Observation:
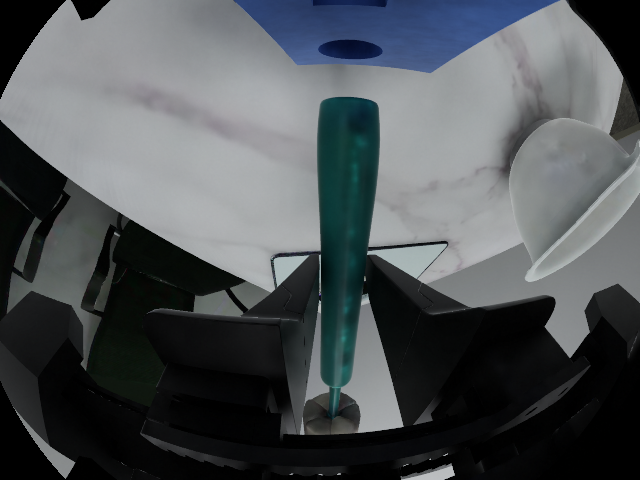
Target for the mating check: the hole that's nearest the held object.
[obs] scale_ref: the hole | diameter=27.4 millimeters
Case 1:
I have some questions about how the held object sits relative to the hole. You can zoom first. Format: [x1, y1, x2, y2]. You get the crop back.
[140, 0, 530, 390]
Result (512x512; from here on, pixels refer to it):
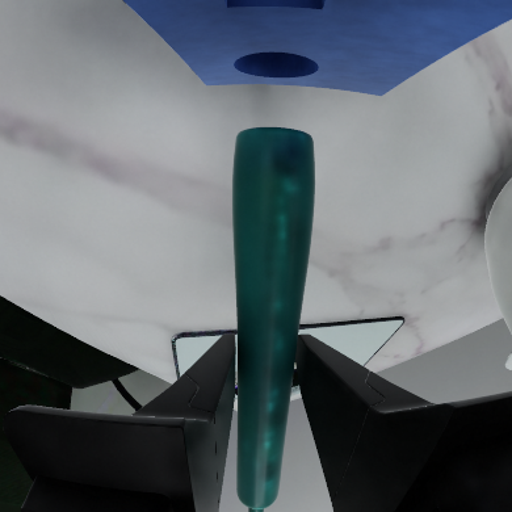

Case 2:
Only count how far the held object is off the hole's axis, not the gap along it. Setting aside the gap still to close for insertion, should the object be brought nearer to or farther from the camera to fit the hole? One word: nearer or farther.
farther

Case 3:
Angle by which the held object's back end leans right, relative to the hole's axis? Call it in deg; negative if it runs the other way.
+1

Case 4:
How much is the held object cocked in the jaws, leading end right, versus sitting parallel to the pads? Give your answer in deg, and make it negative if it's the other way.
0

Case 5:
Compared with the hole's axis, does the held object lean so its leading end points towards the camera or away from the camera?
Away

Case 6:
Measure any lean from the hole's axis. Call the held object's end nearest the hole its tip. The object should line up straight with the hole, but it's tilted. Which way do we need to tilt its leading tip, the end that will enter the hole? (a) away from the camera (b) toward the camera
b
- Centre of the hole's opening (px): (276, 66)
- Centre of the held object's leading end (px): (274, 133)
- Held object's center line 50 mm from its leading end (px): (270, 297)
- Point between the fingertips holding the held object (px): (260, 348)
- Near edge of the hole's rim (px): (276, 51)
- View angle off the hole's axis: 71°
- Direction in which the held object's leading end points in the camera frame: [0.00, -0.93, -0.37]
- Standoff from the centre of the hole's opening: 25.5 mm
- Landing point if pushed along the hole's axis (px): (275, 53)
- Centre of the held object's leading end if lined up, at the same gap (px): (275, 137)
